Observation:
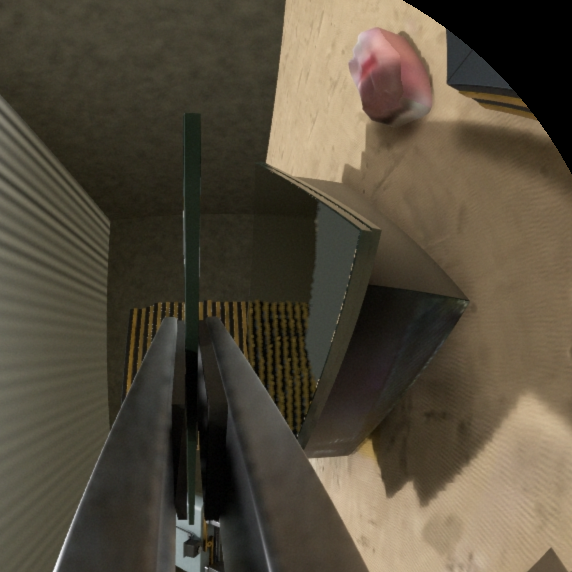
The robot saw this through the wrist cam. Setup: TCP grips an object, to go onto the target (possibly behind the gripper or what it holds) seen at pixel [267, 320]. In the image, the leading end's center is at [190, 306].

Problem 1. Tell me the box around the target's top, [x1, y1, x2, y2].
[245, 161, 361, 512]
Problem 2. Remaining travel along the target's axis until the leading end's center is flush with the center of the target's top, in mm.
42 mm
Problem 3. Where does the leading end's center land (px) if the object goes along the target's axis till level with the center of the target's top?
[273, 306]
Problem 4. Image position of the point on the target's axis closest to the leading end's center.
[193, 320]
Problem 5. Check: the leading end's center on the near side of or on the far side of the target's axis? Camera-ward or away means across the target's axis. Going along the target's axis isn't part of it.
Near side
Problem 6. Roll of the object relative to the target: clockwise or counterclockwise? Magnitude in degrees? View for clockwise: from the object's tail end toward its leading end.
Counterclockwise, 4.1°
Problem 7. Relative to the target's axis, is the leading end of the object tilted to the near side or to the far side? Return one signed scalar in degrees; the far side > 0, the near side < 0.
5.3
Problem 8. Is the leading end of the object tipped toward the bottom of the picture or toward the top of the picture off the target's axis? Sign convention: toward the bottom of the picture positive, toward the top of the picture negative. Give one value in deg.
0.3
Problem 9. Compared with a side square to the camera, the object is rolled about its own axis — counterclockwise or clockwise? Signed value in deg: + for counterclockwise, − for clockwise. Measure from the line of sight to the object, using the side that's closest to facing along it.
-27.9
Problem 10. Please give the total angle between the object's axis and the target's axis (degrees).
5.3°
